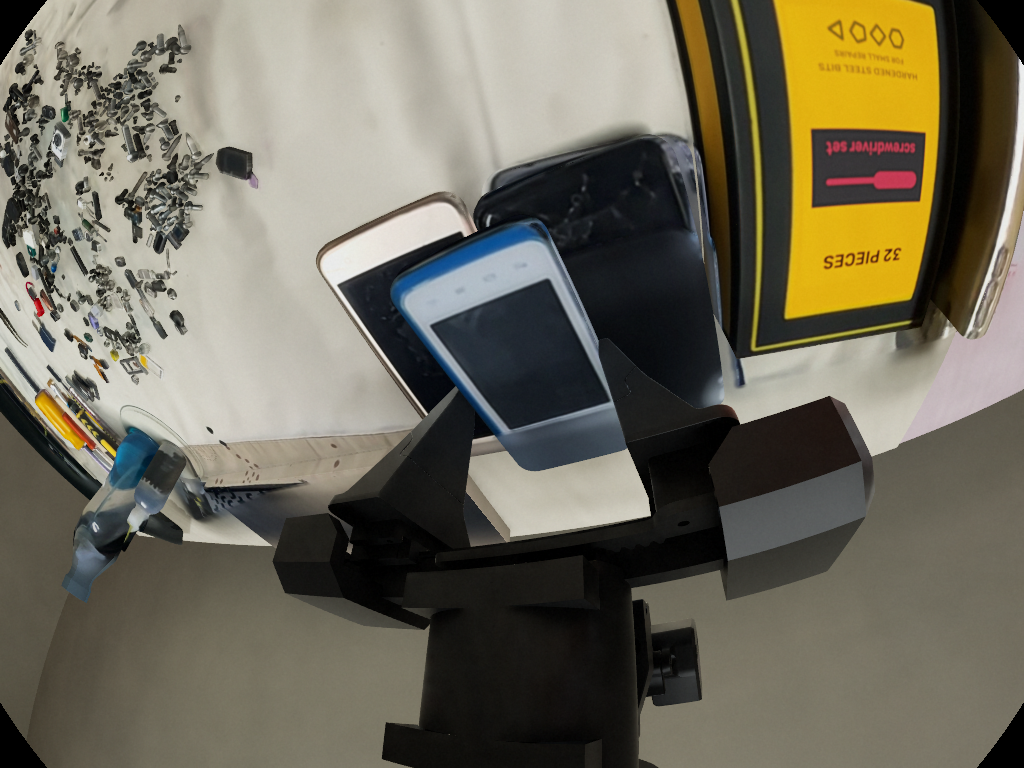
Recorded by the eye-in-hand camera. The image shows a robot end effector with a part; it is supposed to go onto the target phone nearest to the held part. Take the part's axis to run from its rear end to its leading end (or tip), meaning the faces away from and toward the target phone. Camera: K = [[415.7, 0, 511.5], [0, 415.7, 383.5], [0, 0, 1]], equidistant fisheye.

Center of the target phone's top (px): [625, 323]
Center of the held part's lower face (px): [530, 362]
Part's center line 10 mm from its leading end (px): [529, 378]
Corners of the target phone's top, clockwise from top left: [462, 207], [669, 130], [727, 407], [590, 444]
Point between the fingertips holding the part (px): [535, 367]
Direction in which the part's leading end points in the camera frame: [0.06, -0.69, 0.72]
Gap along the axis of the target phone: 0.61 cm
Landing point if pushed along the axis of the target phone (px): [530, 353]

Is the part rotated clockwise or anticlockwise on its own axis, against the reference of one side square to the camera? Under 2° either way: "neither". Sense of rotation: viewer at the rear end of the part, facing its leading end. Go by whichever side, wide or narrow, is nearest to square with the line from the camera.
Anticlockwise

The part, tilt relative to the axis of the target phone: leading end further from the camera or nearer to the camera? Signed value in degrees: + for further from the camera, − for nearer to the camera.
0

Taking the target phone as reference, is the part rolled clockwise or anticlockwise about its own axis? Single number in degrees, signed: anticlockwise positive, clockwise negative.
1

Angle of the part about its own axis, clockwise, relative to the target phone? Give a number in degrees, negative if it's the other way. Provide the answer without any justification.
-1

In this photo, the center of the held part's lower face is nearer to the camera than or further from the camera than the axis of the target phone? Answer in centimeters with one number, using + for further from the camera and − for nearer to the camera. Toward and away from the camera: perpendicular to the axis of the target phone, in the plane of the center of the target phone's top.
1.21

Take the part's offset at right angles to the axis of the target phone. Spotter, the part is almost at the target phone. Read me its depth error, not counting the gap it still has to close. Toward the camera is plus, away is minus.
-12.1 mm

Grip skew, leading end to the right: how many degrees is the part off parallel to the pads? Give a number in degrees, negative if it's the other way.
0
